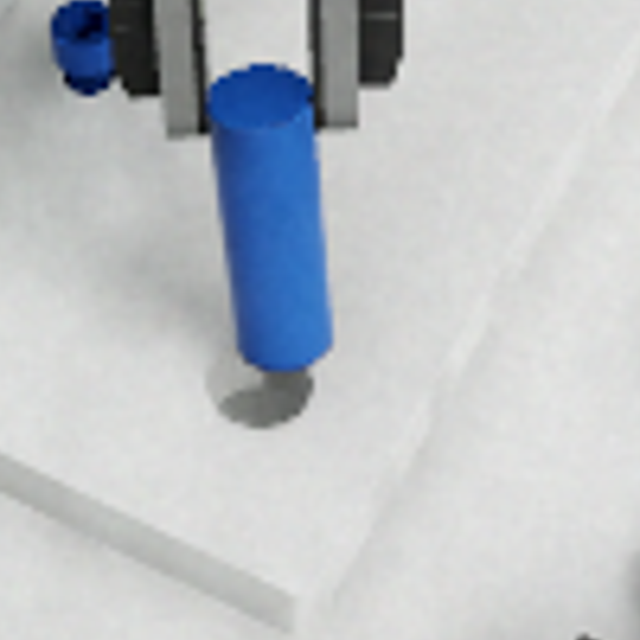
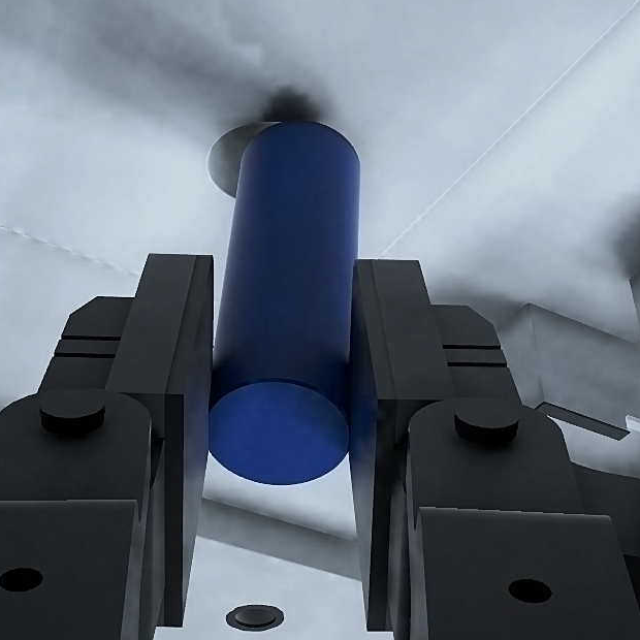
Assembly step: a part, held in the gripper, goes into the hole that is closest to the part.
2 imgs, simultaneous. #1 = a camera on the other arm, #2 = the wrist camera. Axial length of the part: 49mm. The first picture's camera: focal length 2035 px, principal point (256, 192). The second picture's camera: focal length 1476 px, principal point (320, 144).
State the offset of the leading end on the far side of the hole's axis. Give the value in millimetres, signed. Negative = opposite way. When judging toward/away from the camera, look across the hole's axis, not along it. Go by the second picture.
-5

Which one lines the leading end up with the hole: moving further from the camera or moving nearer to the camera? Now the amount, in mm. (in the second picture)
5 mm further

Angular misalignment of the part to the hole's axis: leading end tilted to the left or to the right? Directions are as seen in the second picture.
right

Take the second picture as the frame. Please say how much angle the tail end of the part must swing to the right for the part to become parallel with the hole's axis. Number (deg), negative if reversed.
4

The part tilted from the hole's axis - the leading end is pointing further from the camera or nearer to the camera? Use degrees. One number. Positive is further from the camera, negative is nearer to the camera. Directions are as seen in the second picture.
12

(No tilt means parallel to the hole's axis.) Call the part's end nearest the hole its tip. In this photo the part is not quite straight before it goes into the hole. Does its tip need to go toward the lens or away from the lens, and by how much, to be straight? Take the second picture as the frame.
Toward the lens, 12°

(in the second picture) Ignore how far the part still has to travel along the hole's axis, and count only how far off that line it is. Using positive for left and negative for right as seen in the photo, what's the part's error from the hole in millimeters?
-4 mm
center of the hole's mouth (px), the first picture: (259, 383)
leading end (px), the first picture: (284, 340)
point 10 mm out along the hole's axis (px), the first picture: (259, 347)
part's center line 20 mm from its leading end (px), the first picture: (274, 246)
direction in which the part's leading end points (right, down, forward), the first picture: [0.09, 0.77, 0.63]
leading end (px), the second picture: (300, 167)
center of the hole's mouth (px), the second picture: (269, 165)
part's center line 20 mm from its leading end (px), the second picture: (292, 262)
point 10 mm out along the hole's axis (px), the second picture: (269, 220)
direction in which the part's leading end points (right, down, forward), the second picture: [0.04, -0.57, 0.82]
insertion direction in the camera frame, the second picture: [-0.03, -0.72, 0.69]
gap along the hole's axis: 5 mm
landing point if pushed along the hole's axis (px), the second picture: (300, 141)
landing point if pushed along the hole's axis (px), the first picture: (284, 357)

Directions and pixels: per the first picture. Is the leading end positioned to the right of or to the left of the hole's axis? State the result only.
right

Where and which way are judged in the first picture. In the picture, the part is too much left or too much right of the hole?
Too much right
